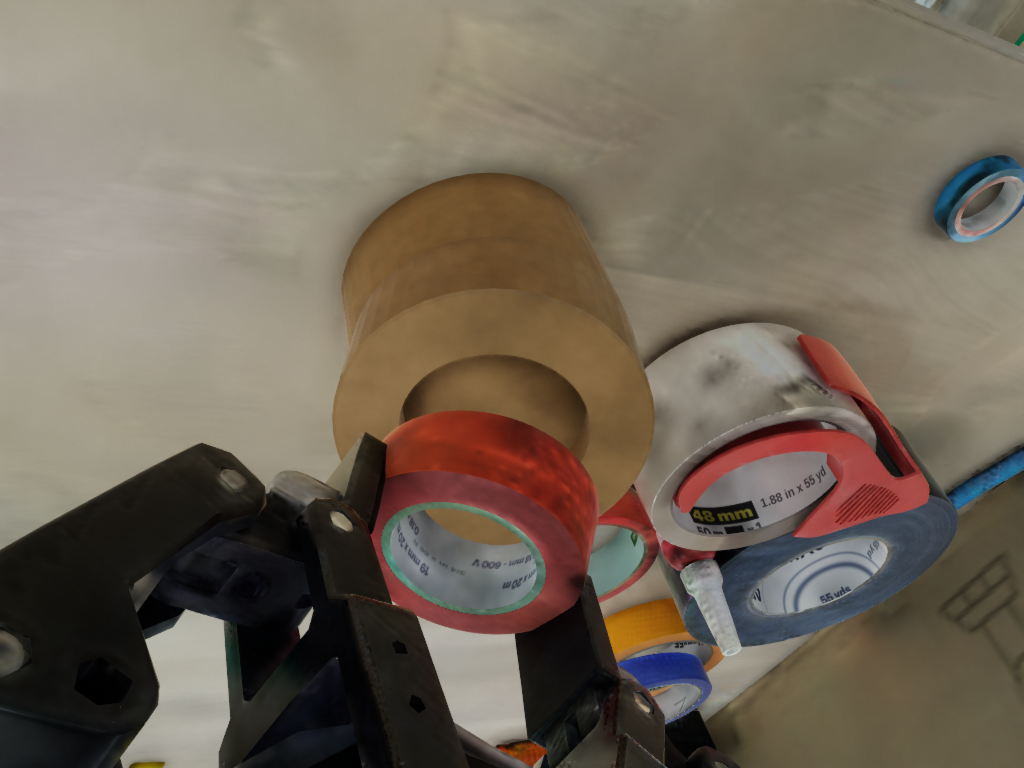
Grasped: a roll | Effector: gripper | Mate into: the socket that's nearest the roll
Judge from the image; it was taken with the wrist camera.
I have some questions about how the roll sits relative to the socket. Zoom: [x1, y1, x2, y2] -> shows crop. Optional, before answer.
[190, 170, 740, 720]
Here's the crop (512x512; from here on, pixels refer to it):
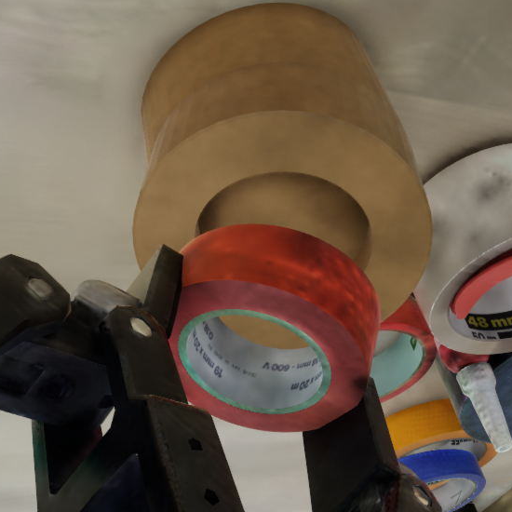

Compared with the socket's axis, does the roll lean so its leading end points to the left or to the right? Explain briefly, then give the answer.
Leading end at [273, 303]
10 mm back along its center line: [264, 334]
If it were straight, that would be at [272, 332]
The difference has a component of 8.5 px to the left
At about 4.25 px/mm, that's 8.5 / 4.25 = 2.0 mm
Its back end leans asin(2.0 / 10) = 12° that way, so its leading end points to the right
So: right

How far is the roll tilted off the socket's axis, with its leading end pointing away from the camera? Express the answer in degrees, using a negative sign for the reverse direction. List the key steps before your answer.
Leading end at [273, 303]
10 mm back along its center line: [264, 334]
If it were straight, that would be at [272, 332]
The difference has a component of 2.6 px further from the camera
At about 3.12 px/mm, that's 2.6 / 3.12 = 0.8 mm
Its back end leans asin(0.8 / 10) = 5° that way, so its leading end points nearer to the camera
So: -5

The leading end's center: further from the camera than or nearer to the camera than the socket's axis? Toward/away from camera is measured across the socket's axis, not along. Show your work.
Leading end at [273, 303], socket at [283, 246]
Gap along the axis ≈ 39.8 mm
Pushed straight in, it lands at [274, 212]
Its miss has a component of 33.4 px nearer to the camera
Scale that way ≈ 2.74 px/mm
Offset = 33.4 / 2.74 = 12.2 mm
So: nearer

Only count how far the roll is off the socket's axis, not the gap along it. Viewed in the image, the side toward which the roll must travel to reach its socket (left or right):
Right

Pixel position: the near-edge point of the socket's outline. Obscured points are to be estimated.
[284, 169]

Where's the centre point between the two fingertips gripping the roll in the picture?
[247, 333]

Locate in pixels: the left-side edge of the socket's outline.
[193, 245]

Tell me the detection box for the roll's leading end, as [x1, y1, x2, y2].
[169, 221, 381, 373]

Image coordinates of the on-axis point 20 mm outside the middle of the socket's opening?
[283, 289]

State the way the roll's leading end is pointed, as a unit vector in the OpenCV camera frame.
[0.18, -0.60, 0.78]

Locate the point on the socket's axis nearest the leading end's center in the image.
[283, 339]

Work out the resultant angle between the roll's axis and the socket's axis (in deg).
12 deg
